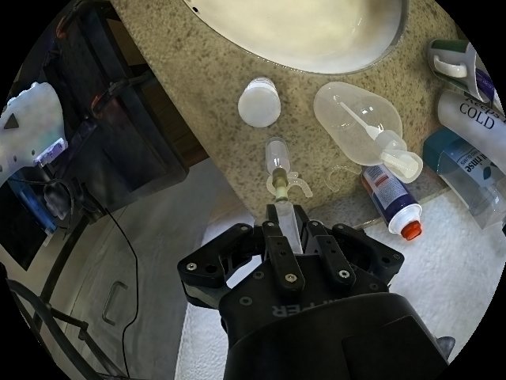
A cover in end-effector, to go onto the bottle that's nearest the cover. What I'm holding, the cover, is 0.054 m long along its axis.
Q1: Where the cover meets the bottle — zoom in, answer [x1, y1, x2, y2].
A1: [220, 150, 320, 250]
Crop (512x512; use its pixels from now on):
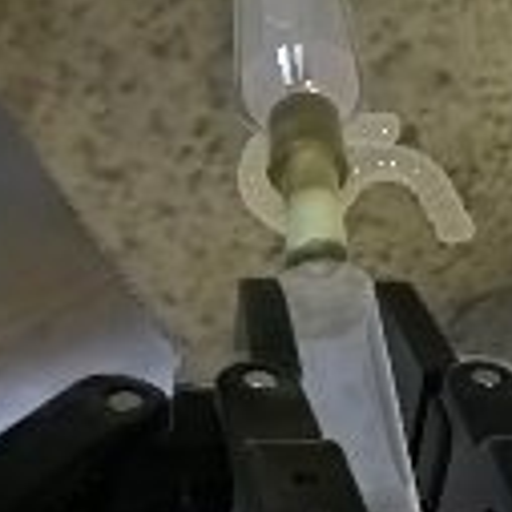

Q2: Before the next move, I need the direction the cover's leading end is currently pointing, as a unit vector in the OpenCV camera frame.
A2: [0.00, -0.61, 0.79]

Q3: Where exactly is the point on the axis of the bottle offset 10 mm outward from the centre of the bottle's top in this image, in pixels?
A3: [321, 296]

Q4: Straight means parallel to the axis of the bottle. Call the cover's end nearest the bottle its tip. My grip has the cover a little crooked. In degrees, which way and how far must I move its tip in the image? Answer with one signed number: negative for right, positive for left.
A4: -3.6°

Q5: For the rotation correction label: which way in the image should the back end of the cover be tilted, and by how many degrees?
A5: Left, 3.6°

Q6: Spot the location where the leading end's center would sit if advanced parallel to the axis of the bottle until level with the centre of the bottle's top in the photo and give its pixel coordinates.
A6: [315, 253]

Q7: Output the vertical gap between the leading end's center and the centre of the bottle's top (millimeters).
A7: 13.3 mm

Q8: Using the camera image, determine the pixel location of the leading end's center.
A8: [319, 301]

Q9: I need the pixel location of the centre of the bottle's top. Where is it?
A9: [318, 260]

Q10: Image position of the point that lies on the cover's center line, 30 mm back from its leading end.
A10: [340, 427]
